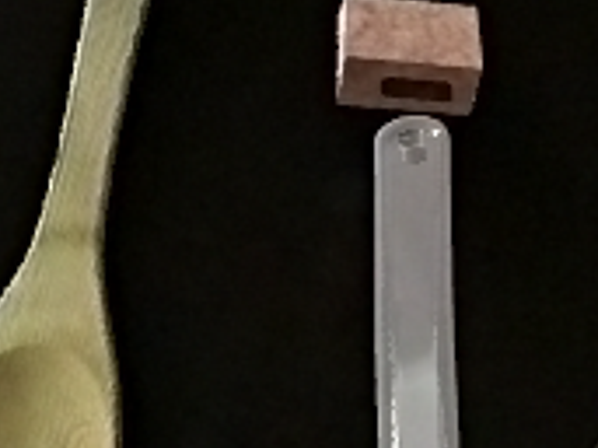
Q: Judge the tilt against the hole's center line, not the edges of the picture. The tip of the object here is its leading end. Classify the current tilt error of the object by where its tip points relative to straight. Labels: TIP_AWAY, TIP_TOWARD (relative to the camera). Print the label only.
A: TIP_AWAY
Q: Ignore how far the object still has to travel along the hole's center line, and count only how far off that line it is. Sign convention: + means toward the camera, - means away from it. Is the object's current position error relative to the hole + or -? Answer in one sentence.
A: The error is +.
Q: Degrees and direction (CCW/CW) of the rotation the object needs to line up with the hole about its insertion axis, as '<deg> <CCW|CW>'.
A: 16 CW
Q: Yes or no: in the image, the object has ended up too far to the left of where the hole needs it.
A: Yes
